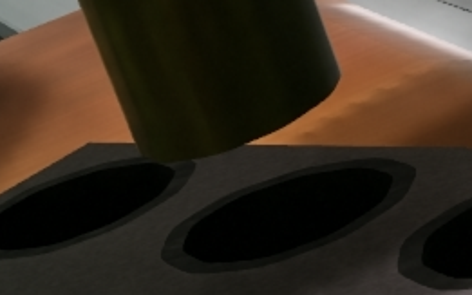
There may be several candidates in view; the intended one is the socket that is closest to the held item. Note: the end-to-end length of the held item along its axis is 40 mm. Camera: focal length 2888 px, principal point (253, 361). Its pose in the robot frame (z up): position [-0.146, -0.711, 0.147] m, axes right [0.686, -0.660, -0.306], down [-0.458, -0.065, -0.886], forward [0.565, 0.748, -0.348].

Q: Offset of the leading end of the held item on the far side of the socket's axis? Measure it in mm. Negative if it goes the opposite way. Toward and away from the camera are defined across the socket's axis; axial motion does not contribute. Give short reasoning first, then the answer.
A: Leading end at (238, 112), socket at (286, 214)
Gap along the axis ≈ 13.8 mm
Pushed straight in, it lands at (271, 212)
Its miss has a component of 6.6 px to the far side
Scale that way ≈ 2.41 px/mm
Offset = 6.6 / 2.41 = 2.7 mm
Answer: 2.7
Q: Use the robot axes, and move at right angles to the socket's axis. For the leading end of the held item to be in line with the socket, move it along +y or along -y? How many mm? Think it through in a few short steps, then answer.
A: Move right ≈ 1.7 mm, along [0.78, -0.62, 0.00]
Move to the far side ≈ -2.8 mm, along [0.62, 0.78, 0.00]
y: 1.7 × -0.62 + -2.8 × 0.78 = -3.2 mm
Answer: 3.2 mm -y
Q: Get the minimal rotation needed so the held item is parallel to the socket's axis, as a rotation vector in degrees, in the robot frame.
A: [1, 3, 0]
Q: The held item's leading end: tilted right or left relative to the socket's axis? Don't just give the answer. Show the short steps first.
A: Leading end at (238, 112)
10 mm back along its center line: (210, 40)
If it were straight, that would be at (213, 38)
The difference has a component of 3.4 px left
At about 8.06 px/mm, that's 3.4 / 8.06 = 0.4 mm
Its rear end leans asin(0.4 / 10) = 2° that way, so its leading end points right
Answer: right
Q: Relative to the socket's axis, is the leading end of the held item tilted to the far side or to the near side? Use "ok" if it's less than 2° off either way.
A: ok
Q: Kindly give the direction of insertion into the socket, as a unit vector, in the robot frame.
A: [0.00, 0.00, -1.00]
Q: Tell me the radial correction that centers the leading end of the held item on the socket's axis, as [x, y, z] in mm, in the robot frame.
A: [-0.4, -3.2, 0.0]
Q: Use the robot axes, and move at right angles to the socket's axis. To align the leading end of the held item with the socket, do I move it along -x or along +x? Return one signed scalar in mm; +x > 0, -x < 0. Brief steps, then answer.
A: Move right ≈ 1.7 mm, along [0.78, -0.62, 0.00]
Move to the far side ≈ -2.8 mm, along [0.62, 0.78, 0.00]
x: 1.7 × 0.78 + -2.8 × 0.62 = -0.4 mm
Answer: -0.4
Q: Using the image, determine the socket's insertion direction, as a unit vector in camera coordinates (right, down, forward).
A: [0.31, 0.89, 0.35]
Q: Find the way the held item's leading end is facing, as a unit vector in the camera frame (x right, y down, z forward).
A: [0.34, 0.86, 0.37]
